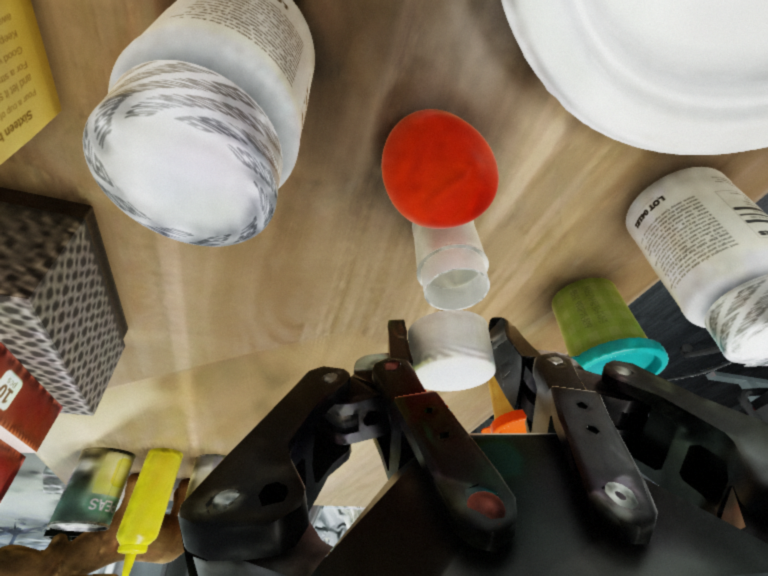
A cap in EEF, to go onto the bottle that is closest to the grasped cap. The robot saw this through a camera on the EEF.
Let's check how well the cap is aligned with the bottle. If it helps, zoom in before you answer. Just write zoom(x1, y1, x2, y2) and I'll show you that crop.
zoom(330, 220, 530, 420)
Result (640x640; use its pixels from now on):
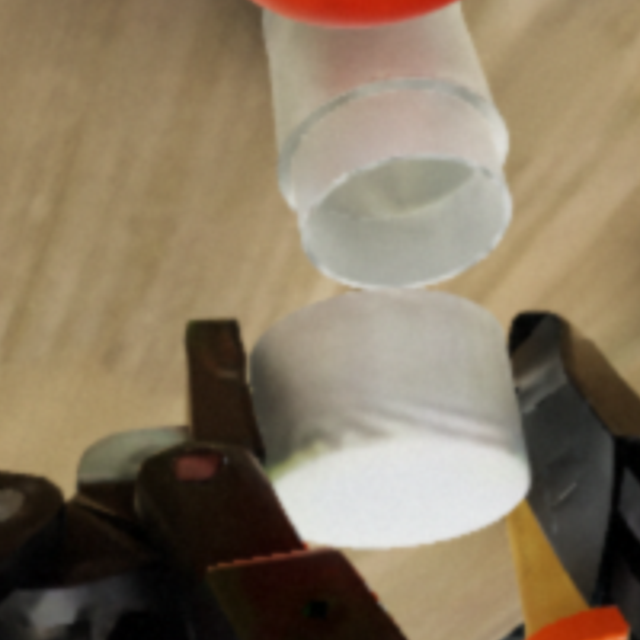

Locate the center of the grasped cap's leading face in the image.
(375, 356)

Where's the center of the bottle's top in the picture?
(405, 227)

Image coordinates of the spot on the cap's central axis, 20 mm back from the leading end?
(396, 502)

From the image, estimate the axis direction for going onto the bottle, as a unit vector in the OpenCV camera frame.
[-0.03, -0.76, 0.65]

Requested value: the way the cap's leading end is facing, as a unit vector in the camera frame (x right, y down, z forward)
[-0.03, -0.81, 0.59]

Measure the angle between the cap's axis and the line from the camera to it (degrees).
61 degrees

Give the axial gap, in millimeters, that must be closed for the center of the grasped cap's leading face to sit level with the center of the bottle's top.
21.4 mm

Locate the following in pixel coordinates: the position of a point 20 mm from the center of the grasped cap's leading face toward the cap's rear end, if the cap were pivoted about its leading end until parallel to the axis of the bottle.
(398, 496)

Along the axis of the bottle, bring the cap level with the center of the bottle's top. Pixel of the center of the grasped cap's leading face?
(354, 230)

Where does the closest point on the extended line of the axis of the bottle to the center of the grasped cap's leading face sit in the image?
(431, 353)

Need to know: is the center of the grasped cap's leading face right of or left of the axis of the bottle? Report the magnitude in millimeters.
left, 7.1 mm

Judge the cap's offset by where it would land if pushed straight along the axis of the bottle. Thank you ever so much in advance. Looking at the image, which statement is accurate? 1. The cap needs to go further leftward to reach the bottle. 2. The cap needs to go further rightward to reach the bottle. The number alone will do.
2

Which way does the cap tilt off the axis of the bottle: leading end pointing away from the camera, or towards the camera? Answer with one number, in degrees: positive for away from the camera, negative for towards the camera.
-5

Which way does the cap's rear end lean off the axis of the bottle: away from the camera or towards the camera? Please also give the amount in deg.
away, 5 degrees

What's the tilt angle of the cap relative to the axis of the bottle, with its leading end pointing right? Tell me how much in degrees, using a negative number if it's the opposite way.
1
